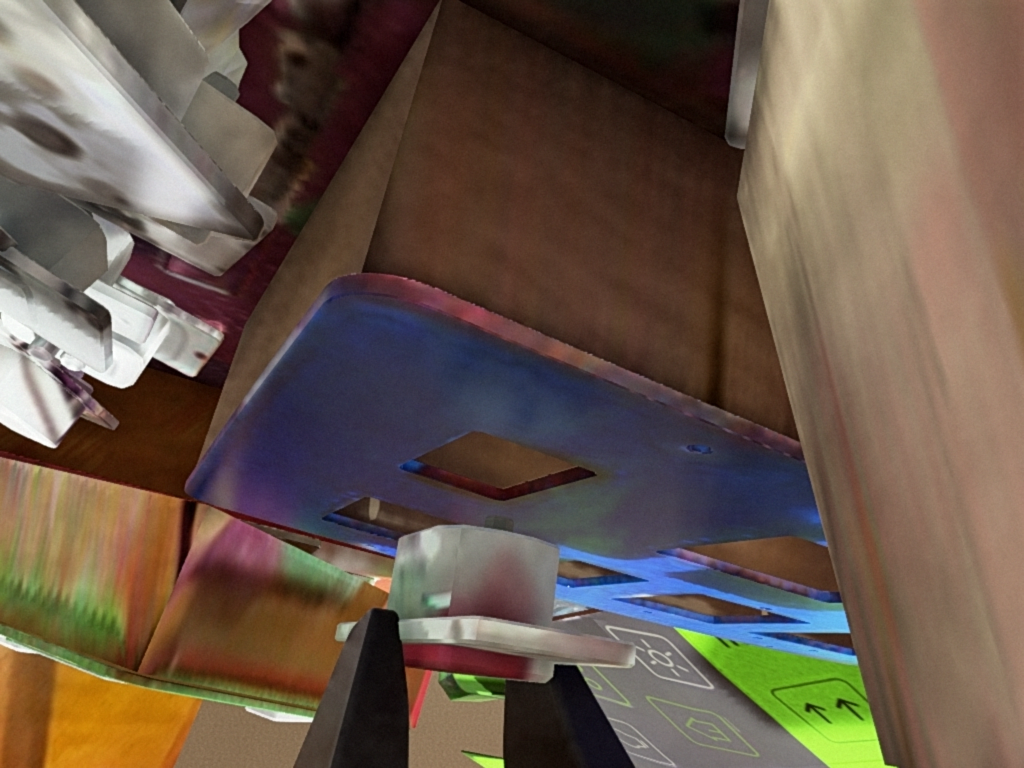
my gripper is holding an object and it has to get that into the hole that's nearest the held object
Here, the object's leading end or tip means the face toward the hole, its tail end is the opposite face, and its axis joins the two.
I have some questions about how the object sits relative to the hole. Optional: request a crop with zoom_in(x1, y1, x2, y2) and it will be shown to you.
zoom_in(340, 380, 680, 720)
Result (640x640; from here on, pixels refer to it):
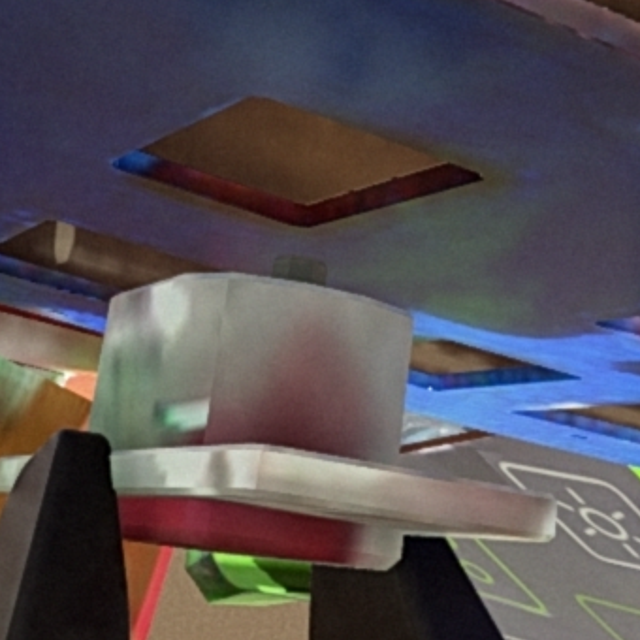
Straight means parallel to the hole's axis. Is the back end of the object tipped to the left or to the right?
right
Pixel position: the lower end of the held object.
[262, 270]
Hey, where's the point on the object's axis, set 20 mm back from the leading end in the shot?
[227, 526]
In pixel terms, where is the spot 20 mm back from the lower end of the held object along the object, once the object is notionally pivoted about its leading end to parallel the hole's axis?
[207, 523]
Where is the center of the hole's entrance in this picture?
[282, 168]
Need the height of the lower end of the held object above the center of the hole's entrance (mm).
8 mm
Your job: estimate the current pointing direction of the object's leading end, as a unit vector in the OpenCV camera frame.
[0.12, -0.93, 0.36]
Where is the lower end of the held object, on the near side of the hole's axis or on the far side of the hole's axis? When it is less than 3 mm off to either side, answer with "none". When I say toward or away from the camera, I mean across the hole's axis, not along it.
none
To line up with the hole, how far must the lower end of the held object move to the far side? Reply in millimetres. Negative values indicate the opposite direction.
-2
